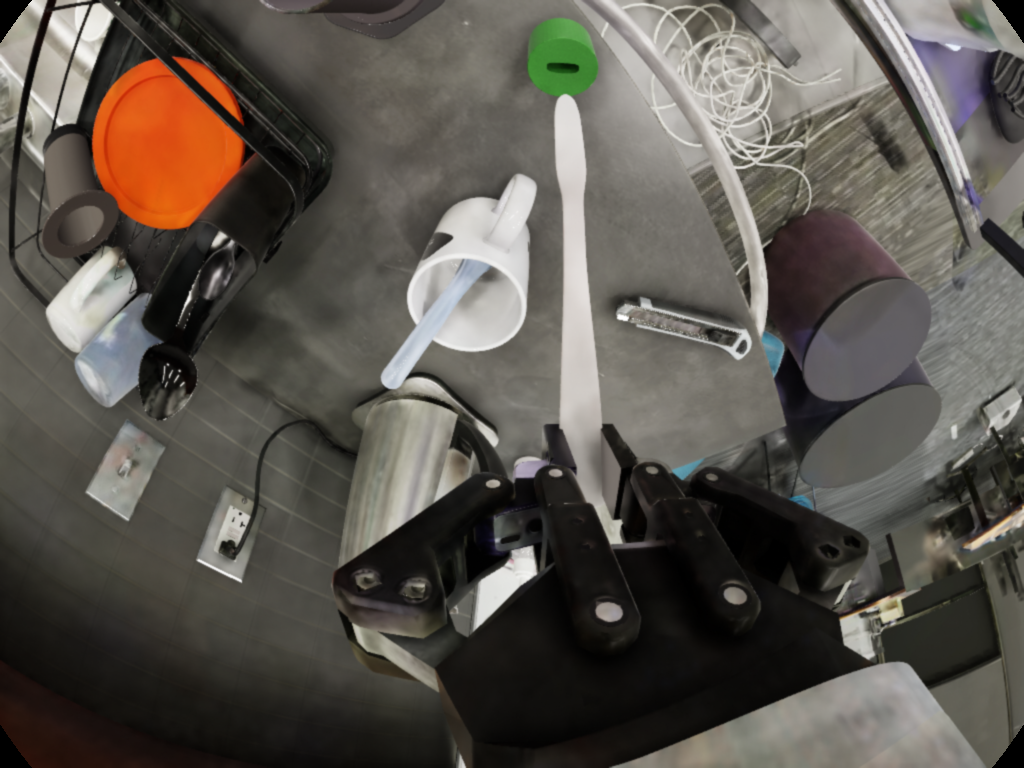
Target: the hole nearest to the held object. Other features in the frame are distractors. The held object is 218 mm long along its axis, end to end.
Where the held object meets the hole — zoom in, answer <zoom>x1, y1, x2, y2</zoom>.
<zoom>510, 40, 620, 150</zoom>
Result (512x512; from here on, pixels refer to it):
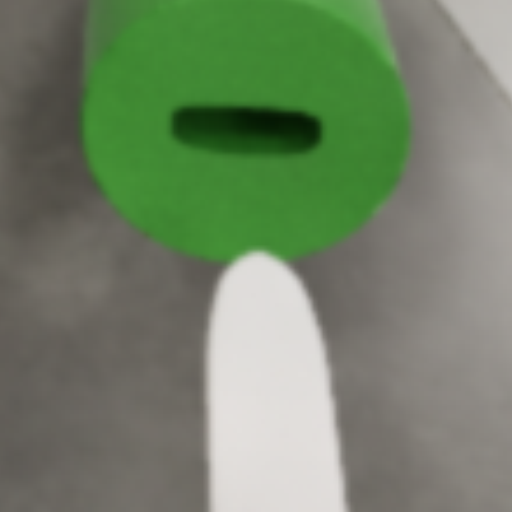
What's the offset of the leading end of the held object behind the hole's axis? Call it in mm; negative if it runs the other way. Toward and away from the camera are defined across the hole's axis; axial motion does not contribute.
+4
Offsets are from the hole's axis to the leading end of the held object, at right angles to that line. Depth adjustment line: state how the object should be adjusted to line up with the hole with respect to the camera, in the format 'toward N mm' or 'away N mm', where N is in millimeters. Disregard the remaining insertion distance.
toward 4 mm
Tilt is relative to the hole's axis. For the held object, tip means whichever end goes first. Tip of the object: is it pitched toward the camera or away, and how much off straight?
Toward, 10°
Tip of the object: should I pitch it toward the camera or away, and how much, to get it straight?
Away, 10°
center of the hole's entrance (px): (246, 131)
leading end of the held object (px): (258, 257)
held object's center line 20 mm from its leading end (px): (267, 354)
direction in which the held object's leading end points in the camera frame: [0.02, -0.97, 0.24]
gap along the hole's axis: 32 mm
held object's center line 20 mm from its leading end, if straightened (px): (265, 331)
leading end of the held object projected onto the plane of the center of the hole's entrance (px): (248, 158)
